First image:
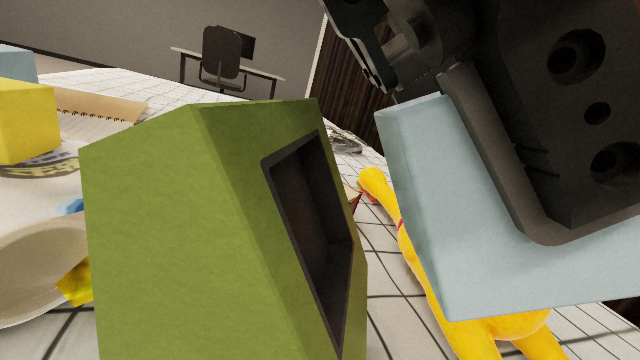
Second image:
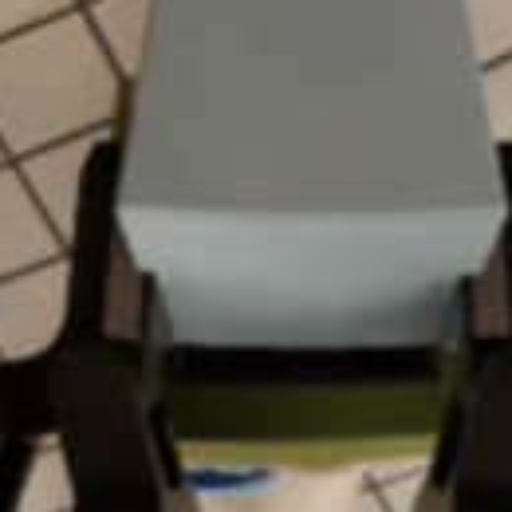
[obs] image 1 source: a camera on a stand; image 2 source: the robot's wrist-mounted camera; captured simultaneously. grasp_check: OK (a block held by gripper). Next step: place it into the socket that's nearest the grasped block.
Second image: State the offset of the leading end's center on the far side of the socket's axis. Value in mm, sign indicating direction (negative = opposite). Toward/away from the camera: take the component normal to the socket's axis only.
-3.5
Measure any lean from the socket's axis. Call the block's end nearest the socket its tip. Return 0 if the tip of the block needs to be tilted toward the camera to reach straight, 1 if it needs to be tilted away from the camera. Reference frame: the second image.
0
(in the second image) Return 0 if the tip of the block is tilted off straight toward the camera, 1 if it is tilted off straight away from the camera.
1
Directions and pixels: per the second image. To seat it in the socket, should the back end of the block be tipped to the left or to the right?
right
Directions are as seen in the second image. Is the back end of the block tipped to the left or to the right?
left
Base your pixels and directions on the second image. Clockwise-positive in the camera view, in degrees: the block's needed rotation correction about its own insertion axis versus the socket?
-2°
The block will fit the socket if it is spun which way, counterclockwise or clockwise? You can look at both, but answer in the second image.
counterclockwise
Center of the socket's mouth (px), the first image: (326, 219)
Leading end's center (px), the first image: (400, 193)
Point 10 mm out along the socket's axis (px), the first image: (355, 213)
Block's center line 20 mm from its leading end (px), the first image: (471, 174)
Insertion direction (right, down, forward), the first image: [-0.93, 0.23, 0.28]
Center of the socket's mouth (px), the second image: (300, 266)
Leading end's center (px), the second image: (306, 228)
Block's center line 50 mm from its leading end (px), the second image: (308, 67)
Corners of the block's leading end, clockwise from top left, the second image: (186, 120), (423, 118), (450, 344), (164, 347)
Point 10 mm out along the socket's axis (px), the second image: (304, 246)
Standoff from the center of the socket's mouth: 24.9 mm
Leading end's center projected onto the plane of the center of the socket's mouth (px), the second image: (296, 280)
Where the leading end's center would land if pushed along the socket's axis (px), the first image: (323, 209)
